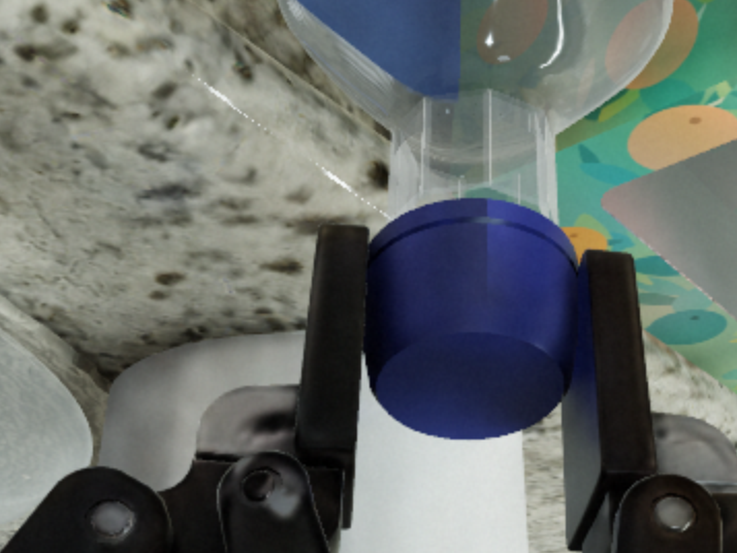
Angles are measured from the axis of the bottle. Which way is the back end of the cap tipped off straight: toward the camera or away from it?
The back end is tipped toward the camera.

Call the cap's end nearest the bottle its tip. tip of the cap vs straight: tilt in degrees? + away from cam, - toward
+12°

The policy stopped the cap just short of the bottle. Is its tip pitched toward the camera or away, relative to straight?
Its tip is pitched away from the camera.
